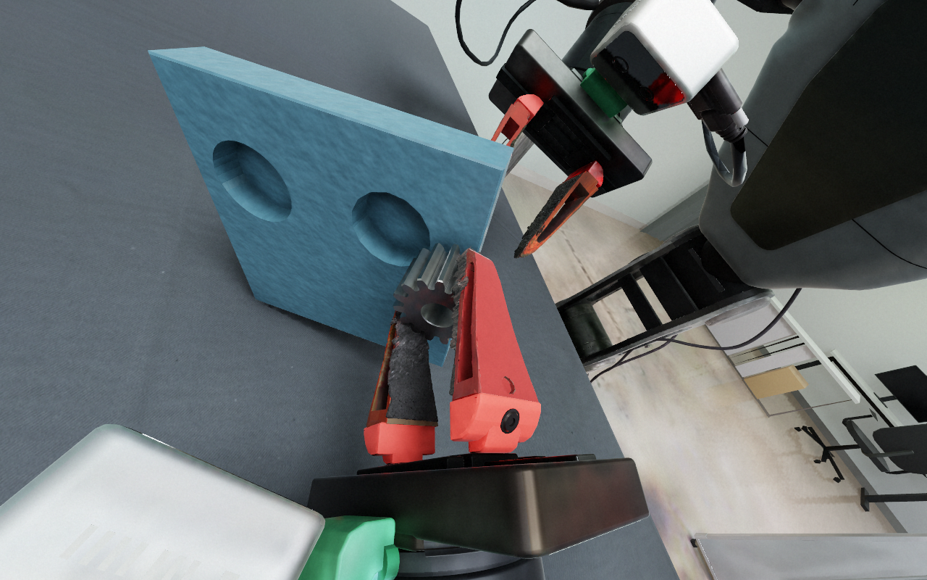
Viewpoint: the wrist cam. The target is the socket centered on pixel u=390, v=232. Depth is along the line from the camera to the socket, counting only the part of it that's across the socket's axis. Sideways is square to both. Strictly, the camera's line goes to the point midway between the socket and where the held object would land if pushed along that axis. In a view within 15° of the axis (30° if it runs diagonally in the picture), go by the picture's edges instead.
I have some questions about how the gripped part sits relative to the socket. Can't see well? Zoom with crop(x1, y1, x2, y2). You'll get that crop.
crop(230, 70, 620, 460)
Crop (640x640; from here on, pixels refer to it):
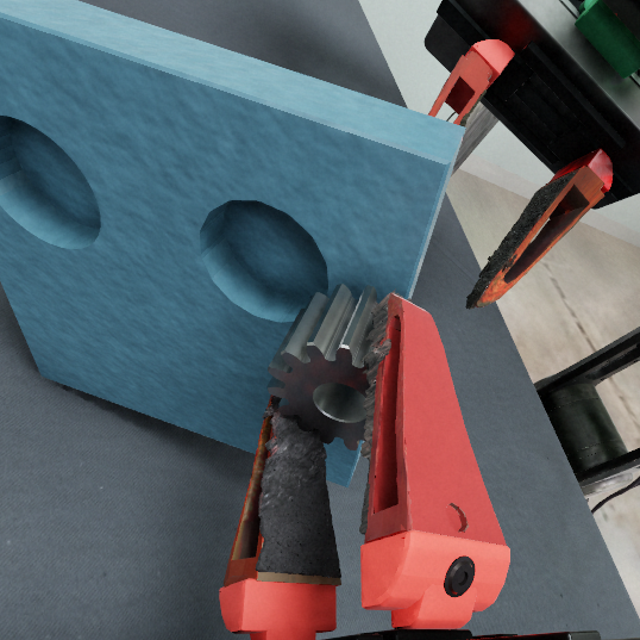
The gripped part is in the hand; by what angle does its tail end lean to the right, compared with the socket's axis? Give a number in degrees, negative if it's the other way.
2.8
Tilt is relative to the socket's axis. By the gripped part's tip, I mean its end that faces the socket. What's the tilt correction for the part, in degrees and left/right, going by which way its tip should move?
2.8° right
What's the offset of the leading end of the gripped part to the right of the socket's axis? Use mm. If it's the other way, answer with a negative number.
38.0
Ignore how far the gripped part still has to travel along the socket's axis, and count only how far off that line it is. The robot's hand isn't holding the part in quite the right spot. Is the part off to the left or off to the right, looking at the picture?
It's off to the right.
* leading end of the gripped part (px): (364, 341)
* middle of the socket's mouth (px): (263, 266)
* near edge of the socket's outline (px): (288, 214)
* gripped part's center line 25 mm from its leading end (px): (341, 402)
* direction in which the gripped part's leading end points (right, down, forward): [0.22, -0.68, 0.70]
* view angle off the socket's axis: 42.3°
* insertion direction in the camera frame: [0.26, -0.65, 0.71]
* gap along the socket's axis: 10.3 mm
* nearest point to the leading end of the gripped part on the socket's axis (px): (248, 284)
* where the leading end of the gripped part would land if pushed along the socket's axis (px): (374, 321)
